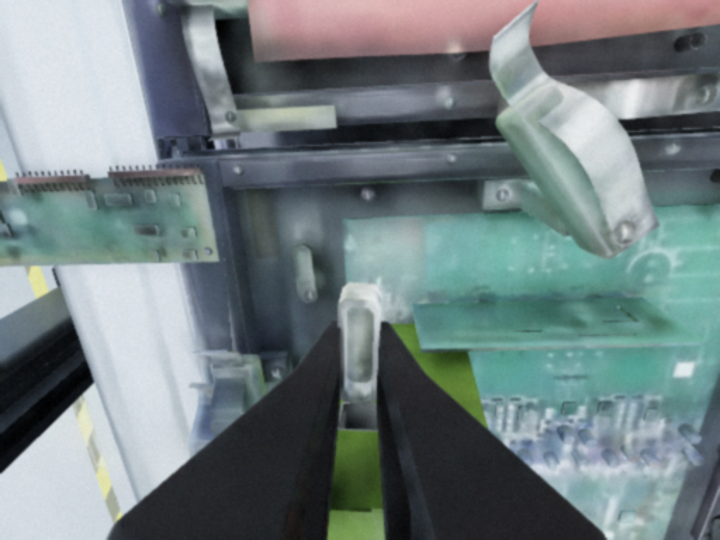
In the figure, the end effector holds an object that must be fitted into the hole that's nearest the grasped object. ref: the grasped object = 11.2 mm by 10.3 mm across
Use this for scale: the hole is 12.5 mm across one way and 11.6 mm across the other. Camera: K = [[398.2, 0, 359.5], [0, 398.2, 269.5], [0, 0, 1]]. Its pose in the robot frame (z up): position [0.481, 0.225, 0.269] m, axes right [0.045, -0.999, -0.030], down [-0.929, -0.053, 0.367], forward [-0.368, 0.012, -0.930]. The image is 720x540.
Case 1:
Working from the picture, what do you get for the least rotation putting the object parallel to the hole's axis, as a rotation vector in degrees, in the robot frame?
[-1, 6, 4]
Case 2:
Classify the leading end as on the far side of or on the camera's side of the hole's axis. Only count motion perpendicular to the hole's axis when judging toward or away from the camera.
Camera's side
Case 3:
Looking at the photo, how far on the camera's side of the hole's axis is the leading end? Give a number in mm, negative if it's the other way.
2.7
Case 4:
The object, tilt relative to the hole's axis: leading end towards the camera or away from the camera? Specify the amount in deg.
Away, 5.8 degrees
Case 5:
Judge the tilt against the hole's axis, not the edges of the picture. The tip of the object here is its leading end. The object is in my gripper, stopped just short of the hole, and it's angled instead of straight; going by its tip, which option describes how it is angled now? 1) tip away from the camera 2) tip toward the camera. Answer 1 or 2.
1
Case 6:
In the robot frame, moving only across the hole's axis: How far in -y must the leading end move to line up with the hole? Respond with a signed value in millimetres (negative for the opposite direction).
-0.3
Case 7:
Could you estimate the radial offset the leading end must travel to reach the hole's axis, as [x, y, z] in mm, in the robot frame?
[0.0, 0.3, -2.7]
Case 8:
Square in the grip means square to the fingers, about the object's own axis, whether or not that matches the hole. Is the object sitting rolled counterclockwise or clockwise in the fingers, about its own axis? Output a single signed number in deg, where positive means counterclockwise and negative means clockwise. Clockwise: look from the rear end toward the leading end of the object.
-5.1
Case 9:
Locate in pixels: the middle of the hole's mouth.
[359, 416]
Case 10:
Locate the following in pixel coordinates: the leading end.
[358, 391]
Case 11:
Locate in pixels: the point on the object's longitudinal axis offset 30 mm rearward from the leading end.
[360, 309]
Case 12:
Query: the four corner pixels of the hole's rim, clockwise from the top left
[343, 403], [379, 404], [377, 430], [338, 428]
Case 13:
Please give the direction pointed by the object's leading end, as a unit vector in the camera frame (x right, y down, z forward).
[-0.02, 0.89, 0.46]
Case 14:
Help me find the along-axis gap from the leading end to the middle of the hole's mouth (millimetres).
12.1 mm
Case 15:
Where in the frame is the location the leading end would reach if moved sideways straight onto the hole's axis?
[358, 385]
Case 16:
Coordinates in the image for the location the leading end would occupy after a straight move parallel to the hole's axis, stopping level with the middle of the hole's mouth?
[360, 422]
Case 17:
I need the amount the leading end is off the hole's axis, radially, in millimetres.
2.7 mm
